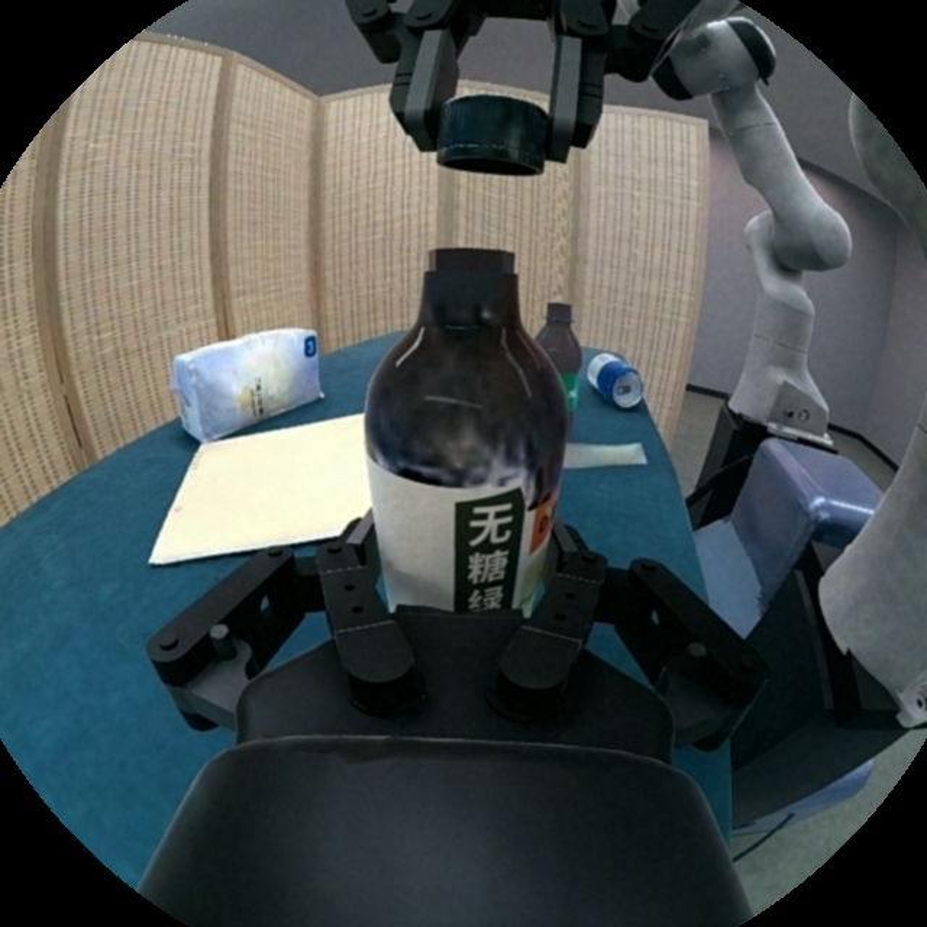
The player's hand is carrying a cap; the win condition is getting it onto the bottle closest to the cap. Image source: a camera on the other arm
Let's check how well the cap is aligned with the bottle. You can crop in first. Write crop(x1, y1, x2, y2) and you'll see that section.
crop(360, 70, 610, 320)
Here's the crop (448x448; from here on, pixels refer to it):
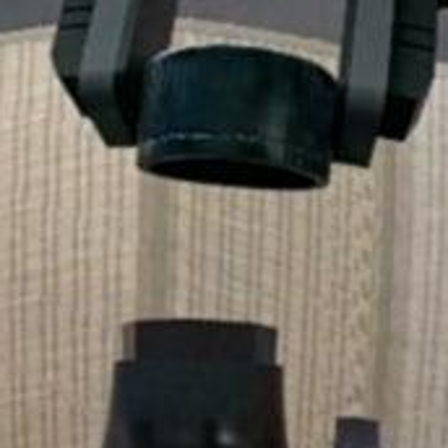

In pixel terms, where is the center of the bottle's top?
(200, 324)

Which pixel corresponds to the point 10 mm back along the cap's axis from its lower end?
(237, 118)

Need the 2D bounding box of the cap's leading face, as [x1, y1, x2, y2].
[135, 155, 329, 191]

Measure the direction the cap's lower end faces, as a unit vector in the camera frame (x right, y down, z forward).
[-0.08, 0.81, 0.58]

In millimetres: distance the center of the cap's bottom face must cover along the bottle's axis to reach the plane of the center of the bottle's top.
25.6 mm

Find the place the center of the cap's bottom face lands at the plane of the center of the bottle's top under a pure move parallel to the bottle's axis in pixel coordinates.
(226, 324)

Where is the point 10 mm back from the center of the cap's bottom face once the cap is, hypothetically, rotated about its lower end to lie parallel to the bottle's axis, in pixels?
(234, 120)

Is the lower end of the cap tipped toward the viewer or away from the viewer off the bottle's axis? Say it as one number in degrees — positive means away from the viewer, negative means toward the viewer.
7

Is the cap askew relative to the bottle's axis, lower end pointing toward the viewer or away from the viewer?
away

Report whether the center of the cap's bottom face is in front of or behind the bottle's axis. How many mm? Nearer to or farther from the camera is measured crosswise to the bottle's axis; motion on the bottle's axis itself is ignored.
Unclear from this view: somewhere between 5.0 mm in front and 20.0 mm behind. A closer look or another angle would help.
